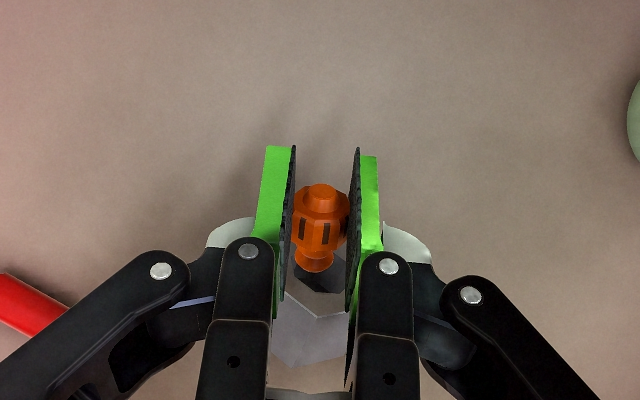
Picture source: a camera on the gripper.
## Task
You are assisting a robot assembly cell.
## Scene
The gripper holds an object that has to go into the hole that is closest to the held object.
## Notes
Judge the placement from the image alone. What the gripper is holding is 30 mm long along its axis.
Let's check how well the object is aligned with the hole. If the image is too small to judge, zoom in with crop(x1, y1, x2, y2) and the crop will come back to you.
crop(210, 180, 400, 370)
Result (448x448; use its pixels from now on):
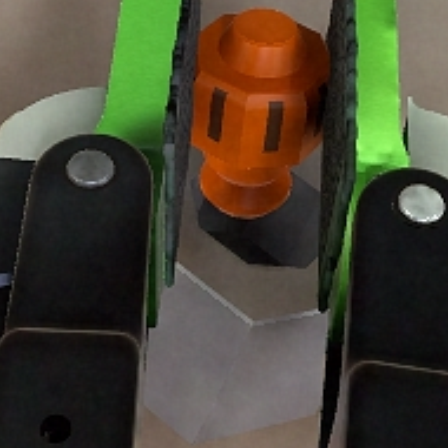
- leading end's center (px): [243, 195]
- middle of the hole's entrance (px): [263, 209]
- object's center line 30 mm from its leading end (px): [265, 25]
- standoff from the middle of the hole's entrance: 10 mm
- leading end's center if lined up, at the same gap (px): [283, 166]
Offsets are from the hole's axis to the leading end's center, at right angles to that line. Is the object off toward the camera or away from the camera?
toward the camera
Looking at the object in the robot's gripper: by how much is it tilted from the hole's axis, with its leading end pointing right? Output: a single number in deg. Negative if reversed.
12
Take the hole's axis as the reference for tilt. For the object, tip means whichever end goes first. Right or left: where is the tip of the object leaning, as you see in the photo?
right
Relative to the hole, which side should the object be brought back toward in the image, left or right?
Right
